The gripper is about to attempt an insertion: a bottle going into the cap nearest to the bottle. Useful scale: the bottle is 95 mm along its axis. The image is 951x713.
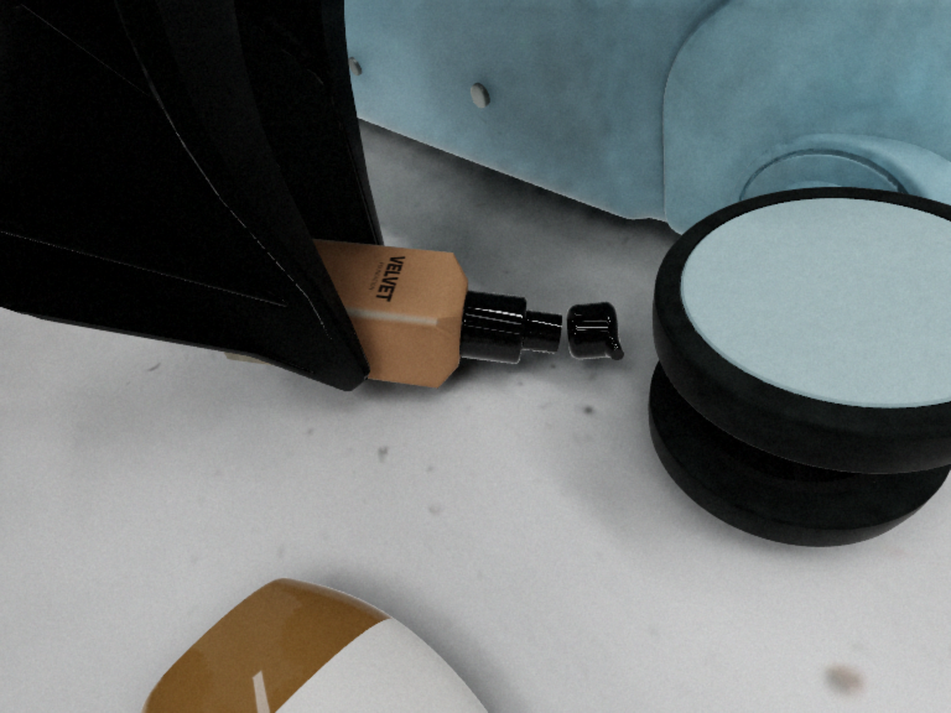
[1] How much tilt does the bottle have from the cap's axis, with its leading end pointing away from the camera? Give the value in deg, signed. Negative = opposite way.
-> 11
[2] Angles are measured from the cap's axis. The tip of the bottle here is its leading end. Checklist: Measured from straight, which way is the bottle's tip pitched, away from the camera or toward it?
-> The tip is pitched 11° away from the camera.
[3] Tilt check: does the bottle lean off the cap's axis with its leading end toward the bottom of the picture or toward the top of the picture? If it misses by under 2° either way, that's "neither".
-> Down
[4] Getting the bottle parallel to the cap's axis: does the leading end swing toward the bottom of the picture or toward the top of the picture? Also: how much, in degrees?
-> 12° up
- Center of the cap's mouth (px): [568, 332]
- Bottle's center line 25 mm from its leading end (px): [470, 323]
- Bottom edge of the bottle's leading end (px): [555, 354]
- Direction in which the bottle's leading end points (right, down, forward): [0.99, 0.12, -0.04]
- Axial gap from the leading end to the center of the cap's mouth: 3 mm
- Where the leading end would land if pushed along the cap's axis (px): [569, 332]
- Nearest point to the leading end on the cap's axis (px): [557, 333]
